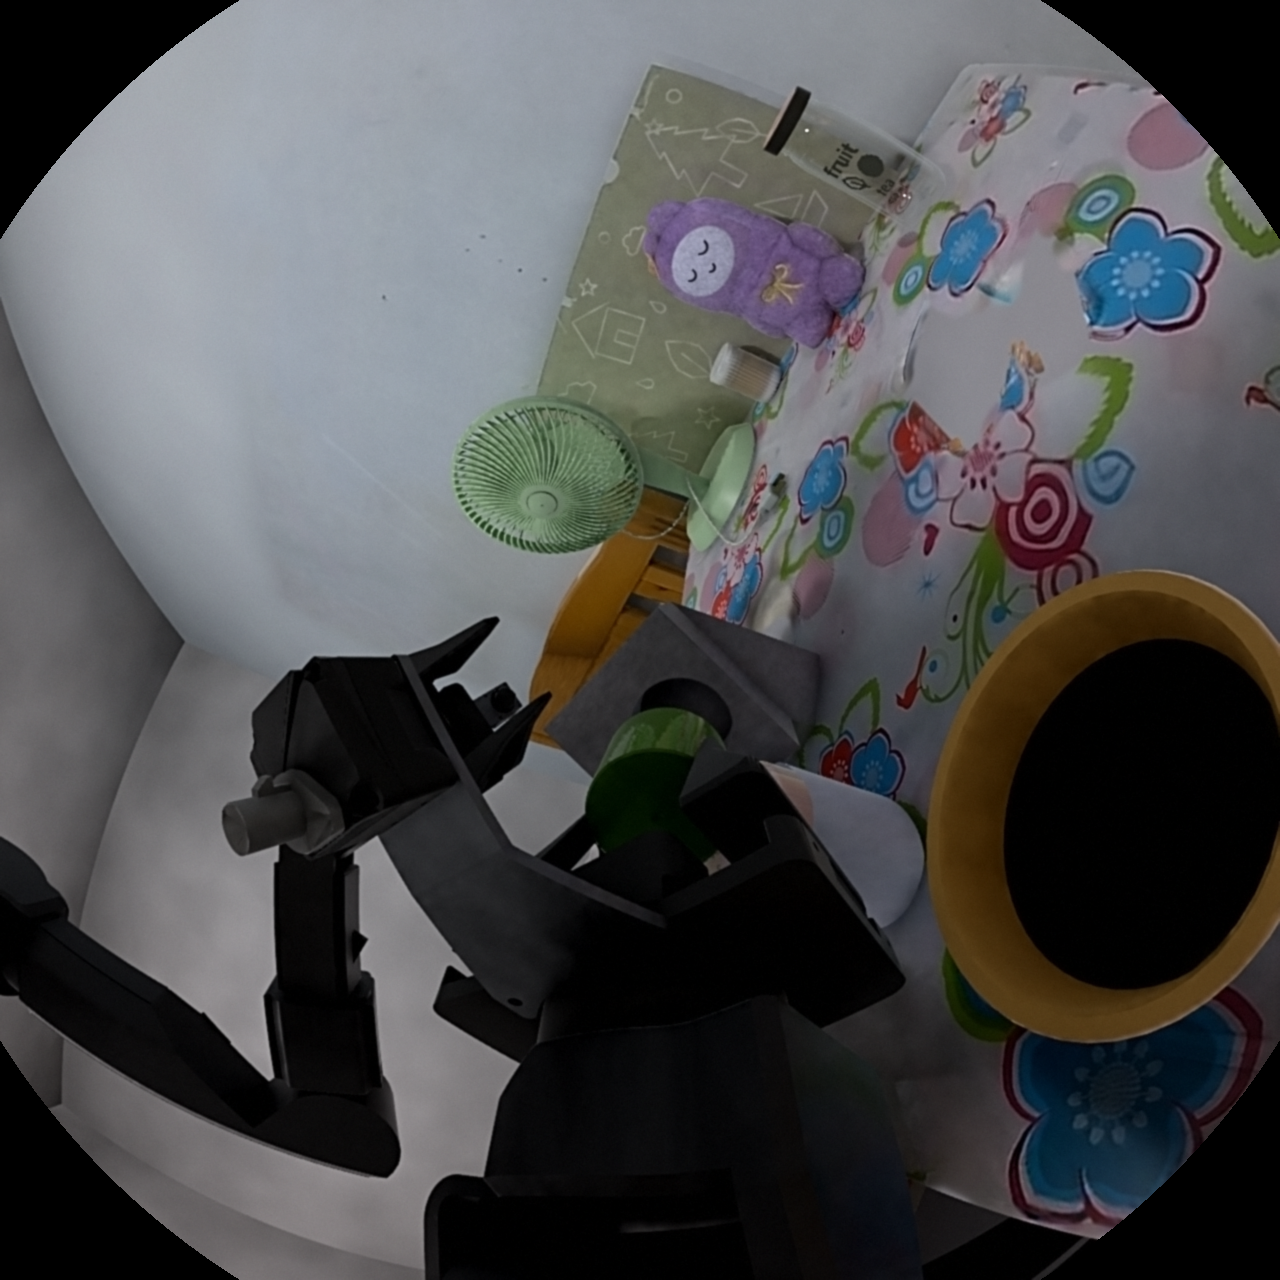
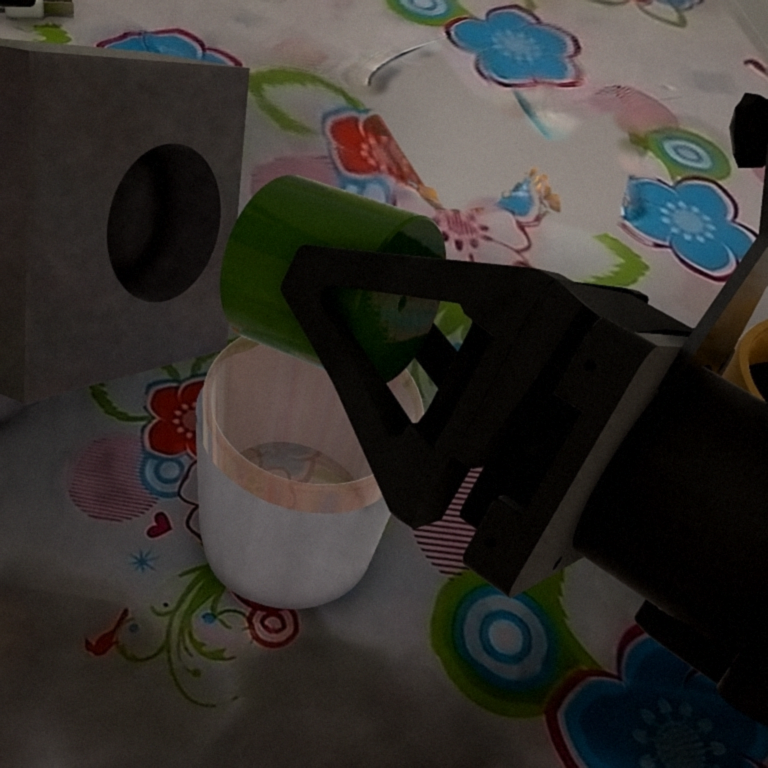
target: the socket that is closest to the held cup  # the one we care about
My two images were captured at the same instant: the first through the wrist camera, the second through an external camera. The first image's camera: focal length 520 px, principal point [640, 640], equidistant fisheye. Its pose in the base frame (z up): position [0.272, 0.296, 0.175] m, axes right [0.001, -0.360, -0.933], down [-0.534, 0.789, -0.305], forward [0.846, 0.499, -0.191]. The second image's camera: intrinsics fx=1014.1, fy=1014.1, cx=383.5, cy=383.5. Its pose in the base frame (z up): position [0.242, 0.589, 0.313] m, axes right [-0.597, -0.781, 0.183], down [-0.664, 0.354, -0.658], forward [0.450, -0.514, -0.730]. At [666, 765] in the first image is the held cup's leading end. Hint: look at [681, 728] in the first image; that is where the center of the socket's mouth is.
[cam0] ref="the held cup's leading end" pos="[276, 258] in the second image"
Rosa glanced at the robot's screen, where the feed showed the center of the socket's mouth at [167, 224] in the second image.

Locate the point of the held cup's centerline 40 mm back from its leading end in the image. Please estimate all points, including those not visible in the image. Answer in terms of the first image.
[658, 809]
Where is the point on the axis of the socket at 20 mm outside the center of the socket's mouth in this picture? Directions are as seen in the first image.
[676, 740]
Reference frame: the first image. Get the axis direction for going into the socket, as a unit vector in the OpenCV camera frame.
[0.19, -0.13, 0.97]
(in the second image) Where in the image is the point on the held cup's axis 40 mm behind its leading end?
[385, 298]
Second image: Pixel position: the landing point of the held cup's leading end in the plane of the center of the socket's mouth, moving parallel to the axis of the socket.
[162, 227]
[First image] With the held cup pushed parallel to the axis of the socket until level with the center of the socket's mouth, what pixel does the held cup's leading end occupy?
[679, 732]
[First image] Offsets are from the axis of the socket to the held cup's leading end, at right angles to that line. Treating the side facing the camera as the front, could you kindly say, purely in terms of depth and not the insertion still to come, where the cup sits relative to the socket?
Behind it
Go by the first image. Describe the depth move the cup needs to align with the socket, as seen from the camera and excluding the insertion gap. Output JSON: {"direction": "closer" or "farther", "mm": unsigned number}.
{"direction": "closer", "mm": 2}
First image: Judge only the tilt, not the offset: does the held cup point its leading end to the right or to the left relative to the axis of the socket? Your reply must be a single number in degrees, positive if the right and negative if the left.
-4.4
